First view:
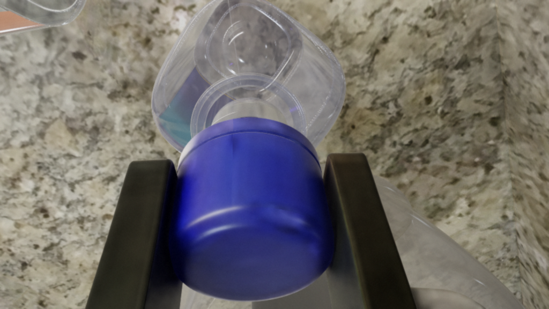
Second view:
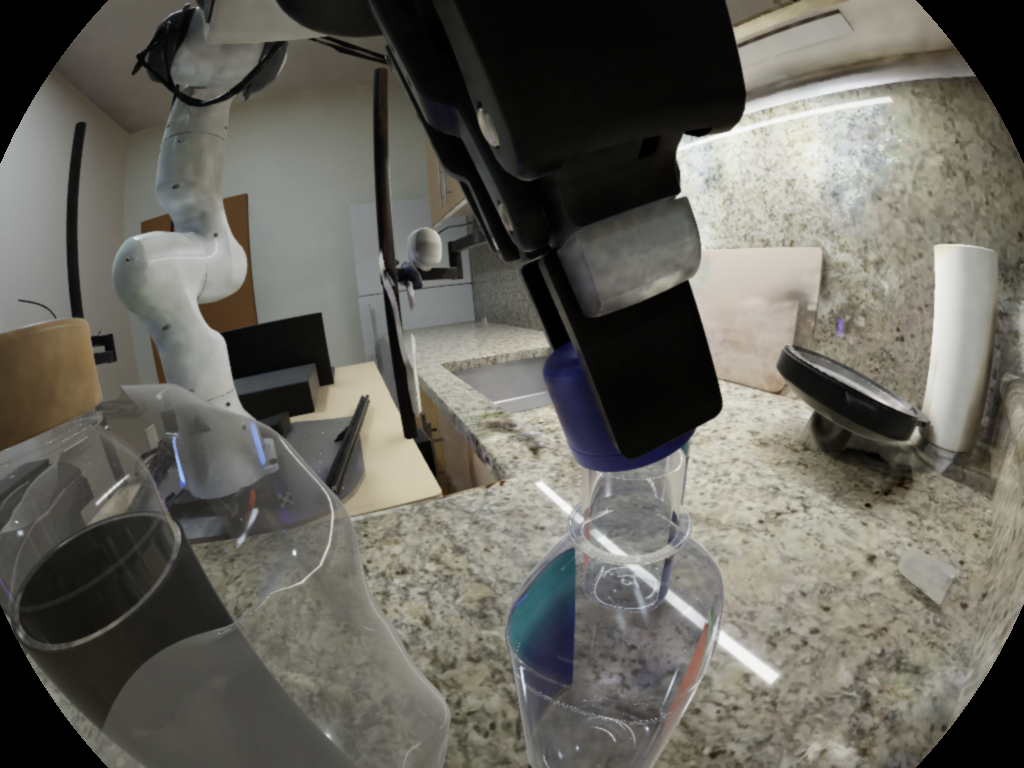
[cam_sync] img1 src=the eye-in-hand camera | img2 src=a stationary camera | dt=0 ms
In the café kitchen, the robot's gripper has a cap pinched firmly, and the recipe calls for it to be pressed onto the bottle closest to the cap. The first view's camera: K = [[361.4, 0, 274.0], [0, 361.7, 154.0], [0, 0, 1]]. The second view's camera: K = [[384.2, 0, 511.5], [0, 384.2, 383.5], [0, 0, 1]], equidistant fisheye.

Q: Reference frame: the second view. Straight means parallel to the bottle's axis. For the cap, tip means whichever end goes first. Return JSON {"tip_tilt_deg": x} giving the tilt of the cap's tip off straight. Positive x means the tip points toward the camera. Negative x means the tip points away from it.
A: {"tip_tilt_deg": -7}

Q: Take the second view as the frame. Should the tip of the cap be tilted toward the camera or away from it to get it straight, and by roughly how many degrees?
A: Toward the camera, 7°

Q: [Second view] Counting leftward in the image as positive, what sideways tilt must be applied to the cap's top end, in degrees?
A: -17°

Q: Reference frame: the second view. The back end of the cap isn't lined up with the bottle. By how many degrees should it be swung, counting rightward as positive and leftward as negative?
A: +17°

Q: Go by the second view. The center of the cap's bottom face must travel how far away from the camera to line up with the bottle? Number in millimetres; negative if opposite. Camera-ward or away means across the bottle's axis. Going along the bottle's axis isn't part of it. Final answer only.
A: 0
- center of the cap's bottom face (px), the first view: (249, 172)
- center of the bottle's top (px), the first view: (250, 160)
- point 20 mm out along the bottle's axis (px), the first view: (250, 206)
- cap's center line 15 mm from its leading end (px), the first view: (251, 228)
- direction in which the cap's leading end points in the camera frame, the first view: [-0.07, -0.68, 0.73]
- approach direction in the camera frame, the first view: [-0.07, -0.42, 0.91]
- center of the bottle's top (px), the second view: (633, 455)
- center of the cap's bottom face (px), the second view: (634, 432)
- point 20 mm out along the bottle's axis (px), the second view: (635, 373)
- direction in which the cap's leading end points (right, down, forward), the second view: [0.38, 0.89, 0.26]
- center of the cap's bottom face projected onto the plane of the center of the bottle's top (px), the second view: (633, 455)
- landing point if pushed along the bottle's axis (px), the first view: (249, 160)
